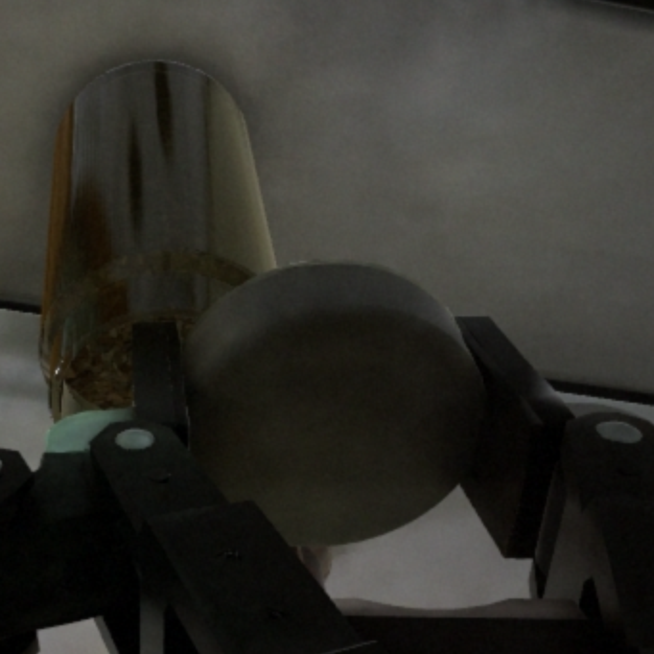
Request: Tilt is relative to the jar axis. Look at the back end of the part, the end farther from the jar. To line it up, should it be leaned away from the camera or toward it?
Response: Away
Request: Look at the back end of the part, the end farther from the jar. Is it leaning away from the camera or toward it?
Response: Toward it
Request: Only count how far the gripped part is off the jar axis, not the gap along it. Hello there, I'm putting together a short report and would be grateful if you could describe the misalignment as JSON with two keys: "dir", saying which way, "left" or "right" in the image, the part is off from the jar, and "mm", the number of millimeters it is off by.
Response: {"dir": "right", "mm": 23.4}
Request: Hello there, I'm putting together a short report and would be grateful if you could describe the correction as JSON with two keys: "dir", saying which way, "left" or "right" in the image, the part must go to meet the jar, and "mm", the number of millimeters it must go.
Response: {"dir": "left", "mm": 23.4}
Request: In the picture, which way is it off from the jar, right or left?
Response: right
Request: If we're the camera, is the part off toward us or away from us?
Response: toward us
